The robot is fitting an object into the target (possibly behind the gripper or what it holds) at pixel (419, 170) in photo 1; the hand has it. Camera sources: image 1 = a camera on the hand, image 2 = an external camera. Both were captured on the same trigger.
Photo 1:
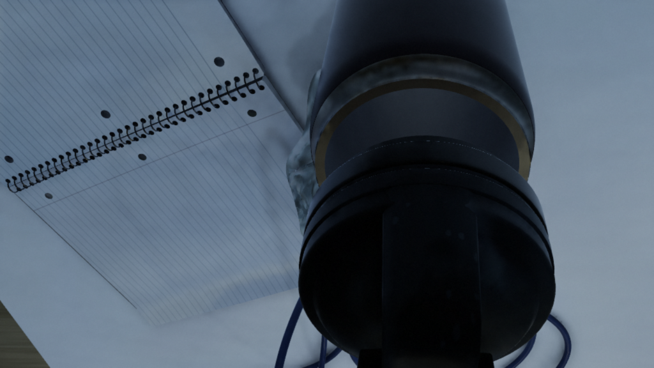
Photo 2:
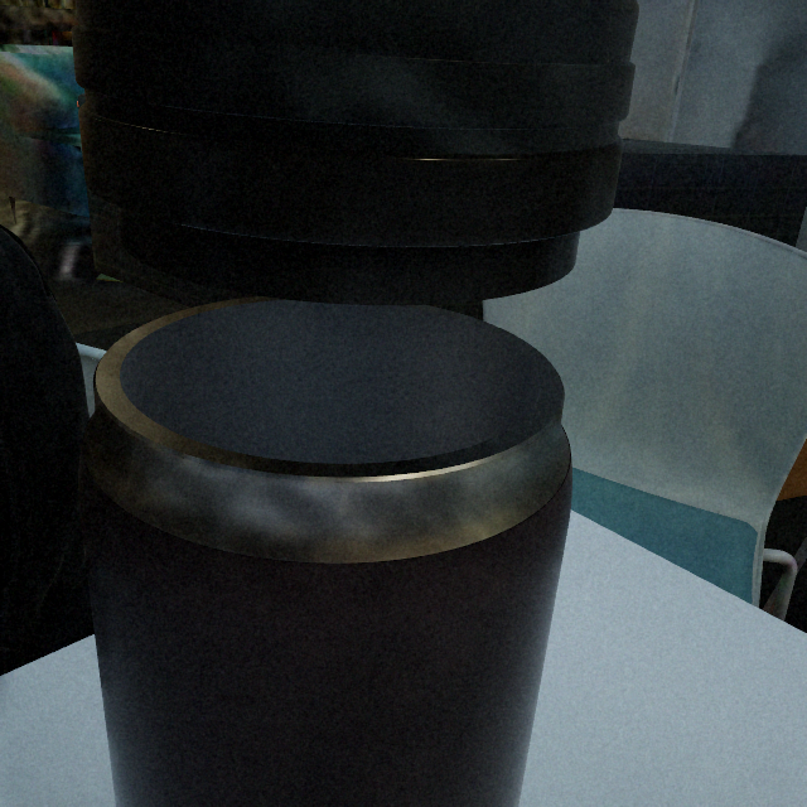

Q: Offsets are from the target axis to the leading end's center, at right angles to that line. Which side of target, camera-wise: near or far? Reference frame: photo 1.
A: Far.

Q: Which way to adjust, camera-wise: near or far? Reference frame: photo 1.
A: Near.

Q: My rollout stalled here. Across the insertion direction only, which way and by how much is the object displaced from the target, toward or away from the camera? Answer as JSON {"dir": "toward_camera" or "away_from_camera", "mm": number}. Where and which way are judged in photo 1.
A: {"dir": "away_from_camera", "mm": 2.9}

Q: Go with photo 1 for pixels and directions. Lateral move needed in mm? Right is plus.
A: -0.6 mm

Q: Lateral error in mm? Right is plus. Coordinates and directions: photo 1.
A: 0.6 mm
